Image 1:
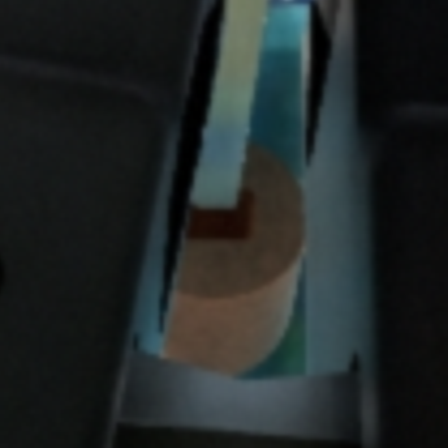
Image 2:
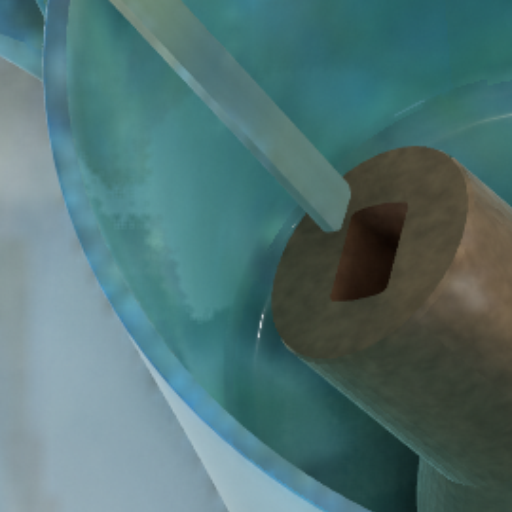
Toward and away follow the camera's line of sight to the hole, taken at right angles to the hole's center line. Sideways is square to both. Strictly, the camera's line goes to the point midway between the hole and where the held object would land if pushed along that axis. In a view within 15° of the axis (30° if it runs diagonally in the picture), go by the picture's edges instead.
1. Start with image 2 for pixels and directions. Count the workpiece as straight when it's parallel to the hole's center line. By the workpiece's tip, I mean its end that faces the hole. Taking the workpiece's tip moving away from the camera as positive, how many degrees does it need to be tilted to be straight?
-8°

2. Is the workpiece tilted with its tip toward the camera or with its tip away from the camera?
It's tilted 8° with its tip away from the camera.

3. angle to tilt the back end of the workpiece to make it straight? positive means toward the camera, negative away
-8°

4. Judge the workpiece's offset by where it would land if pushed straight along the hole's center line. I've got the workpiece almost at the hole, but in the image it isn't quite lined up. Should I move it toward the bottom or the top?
bottom

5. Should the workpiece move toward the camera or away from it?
away

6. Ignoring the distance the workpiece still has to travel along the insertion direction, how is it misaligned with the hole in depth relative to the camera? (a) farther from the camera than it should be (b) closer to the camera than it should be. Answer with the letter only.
b

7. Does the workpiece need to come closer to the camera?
No.

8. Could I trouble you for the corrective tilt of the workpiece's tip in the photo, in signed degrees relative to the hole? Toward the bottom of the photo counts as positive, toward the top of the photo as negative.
-5°
